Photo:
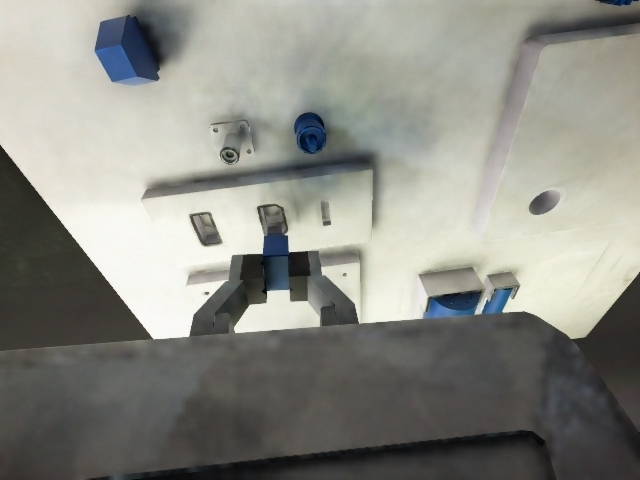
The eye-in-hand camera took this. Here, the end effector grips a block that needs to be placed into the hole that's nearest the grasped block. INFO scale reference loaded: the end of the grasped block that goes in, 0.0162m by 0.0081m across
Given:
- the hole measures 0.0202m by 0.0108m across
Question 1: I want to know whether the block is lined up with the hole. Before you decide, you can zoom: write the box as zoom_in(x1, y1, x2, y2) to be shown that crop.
zoom_in(200, 160, 350, 310)
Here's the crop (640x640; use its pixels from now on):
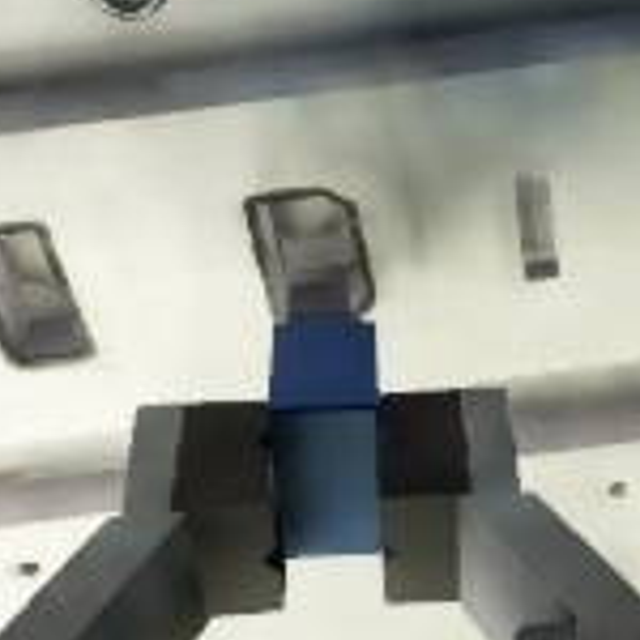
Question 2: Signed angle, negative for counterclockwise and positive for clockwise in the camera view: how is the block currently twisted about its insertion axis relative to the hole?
7°
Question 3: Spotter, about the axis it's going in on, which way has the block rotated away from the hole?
Clockwise
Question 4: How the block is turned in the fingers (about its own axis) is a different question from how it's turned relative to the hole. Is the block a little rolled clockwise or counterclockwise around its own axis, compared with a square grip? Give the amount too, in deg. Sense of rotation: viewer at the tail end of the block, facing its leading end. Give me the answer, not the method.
1° clockwise
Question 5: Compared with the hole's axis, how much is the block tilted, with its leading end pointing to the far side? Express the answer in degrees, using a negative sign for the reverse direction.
+9
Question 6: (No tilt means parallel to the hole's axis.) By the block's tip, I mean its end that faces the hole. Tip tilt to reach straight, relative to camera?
9° toward the camera.
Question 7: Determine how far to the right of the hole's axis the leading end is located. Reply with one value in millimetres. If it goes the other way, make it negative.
+2.0
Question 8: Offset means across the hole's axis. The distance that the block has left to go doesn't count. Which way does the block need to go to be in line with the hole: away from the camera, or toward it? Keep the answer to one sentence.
It needs to go toward the camera.
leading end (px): (329, 367)
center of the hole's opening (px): (313, 262)
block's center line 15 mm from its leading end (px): (329, 441)
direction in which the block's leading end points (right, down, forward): [-0.11, -0.54, 0.83]
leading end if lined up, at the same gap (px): (313, 335)
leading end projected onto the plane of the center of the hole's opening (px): (329, 294)
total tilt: 9°
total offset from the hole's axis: 5.6 mm
